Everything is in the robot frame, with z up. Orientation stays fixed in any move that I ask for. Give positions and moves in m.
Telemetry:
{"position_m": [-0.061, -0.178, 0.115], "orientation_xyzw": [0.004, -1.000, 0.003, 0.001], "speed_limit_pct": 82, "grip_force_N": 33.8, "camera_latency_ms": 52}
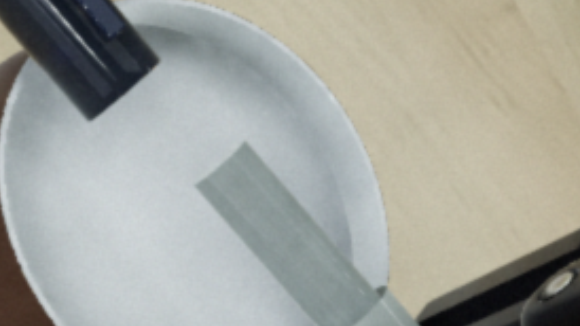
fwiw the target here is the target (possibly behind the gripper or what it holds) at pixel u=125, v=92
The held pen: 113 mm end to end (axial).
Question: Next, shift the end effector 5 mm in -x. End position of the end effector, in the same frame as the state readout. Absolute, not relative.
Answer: [-0.066, -0.178, 0.115]
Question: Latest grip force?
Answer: 33.8 N
